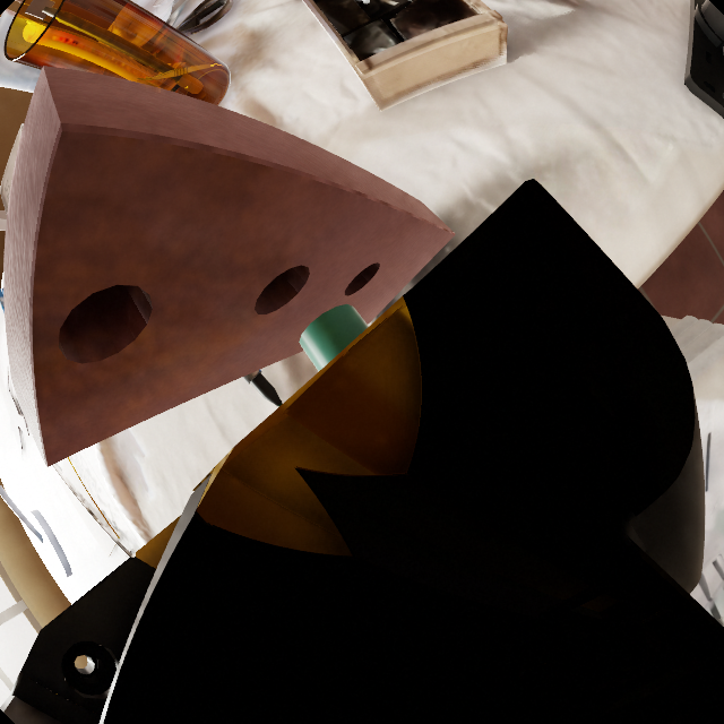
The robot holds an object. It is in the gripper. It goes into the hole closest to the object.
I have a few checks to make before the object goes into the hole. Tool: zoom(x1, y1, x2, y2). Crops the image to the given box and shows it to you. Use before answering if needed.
zoom(220, 170, 420, 370)
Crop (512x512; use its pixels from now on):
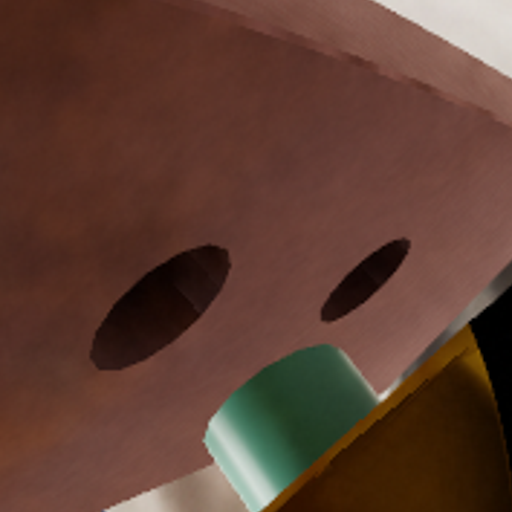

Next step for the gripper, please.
Swing the object's rear end 5° right and 10° away from the camera, pivoting on its leading end. Shift the object 2 mm left and 2 mm away from the camera. Then slide it straight in.
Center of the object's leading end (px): (274, 399)
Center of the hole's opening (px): (162, 309)
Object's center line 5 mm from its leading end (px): (304, 441)
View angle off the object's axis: 67°
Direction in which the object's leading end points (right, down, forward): [-0.57, -0.78, 0.26]
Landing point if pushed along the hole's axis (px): (174, 286)
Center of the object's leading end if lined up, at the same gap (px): (258, 421)
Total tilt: 11°
